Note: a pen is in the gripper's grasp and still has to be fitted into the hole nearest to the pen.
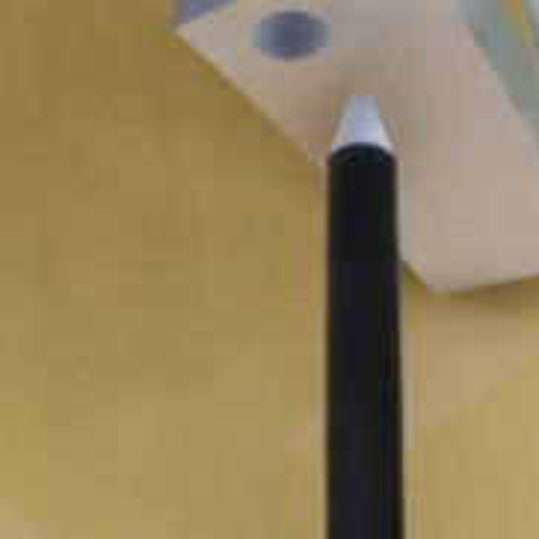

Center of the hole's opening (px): (289, 35)
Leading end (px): (360, 92)
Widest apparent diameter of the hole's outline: 77 px
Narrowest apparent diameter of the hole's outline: 49 px
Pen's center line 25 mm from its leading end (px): (361, 229)
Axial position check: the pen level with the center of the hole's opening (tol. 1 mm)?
No
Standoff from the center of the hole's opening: 4 mm
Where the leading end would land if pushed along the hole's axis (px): (360, 75)
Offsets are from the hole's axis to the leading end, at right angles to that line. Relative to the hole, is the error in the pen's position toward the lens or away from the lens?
Away from the lens
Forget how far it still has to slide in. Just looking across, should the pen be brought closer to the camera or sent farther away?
closer
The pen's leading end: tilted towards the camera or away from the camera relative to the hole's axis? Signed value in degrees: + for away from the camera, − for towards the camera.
-2.4
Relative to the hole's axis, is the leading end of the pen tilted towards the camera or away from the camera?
Towards
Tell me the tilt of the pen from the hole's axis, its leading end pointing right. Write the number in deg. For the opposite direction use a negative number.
1.0
